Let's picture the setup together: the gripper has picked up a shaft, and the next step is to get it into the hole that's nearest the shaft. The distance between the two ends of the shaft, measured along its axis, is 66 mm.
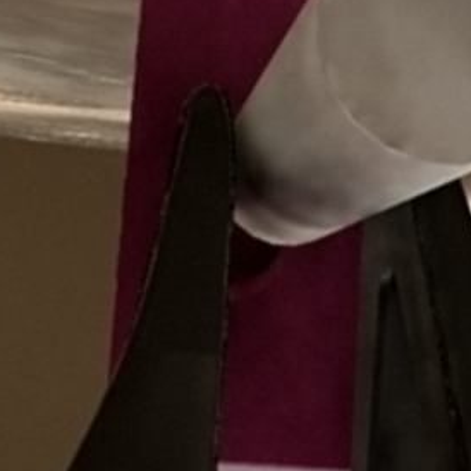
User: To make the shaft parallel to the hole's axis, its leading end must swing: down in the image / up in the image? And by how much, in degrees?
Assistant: up, 9 degrees
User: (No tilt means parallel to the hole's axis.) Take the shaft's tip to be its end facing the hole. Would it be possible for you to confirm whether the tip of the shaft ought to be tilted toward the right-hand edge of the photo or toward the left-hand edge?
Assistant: It ought to be tilted toward the right-hand edge.
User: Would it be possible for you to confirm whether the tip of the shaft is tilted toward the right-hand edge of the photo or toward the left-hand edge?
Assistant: It is tilted toward the left-hand edge.
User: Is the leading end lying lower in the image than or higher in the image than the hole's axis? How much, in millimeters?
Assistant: higher, 9 mm
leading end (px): (284, 173)
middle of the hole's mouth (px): (223, 231)
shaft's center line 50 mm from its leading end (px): (397, 82)
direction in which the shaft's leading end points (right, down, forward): [-0.23, 0.20, 0.95]
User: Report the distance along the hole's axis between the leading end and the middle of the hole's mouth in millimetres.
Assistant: Hard to tell from nearly end-on: about 9 to 25 mm. A side view would settle it.
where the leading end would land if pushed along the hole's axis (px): (281, 174)
